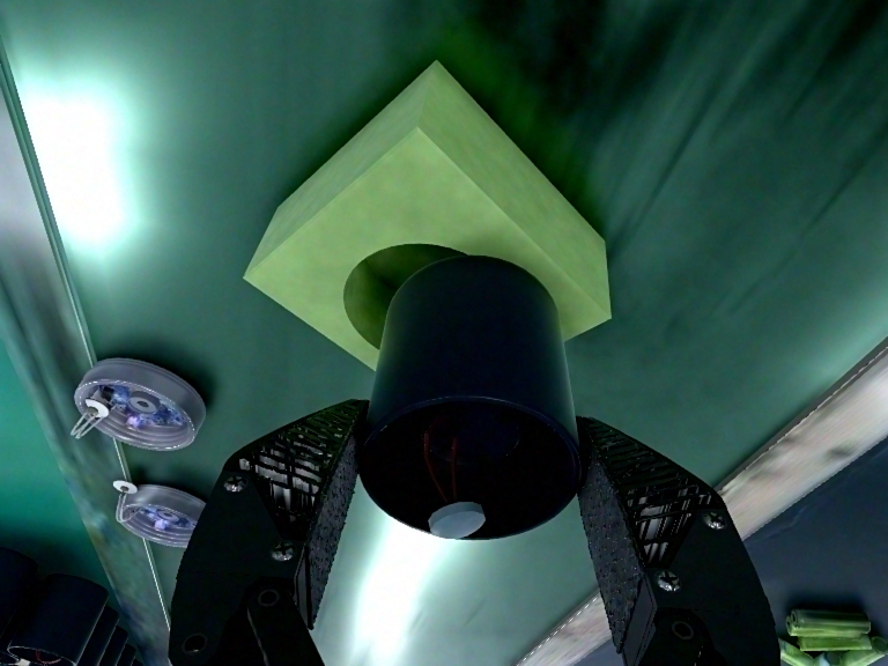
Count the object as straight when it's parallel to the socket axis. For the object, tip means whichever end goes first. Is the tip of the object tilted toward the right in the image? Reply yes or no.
no
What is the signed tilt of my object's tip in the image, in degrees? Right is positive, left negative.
-3°
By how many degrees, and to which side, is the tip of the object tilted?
3° to the left
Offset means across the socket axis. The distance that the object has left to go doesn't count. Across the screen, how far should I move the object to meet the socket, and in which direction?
17.0 mm to the left
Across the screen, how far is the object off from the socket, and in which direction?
17.0 mm to the right
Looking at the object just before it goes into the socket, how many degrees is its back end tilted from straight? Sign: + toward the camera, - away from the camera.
+9°
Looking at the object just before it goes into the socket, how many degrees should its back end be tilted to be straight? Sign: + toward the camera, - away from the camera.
-9°
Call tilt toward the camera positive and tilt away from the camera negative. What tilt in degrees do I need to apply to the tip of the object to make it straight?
+9°
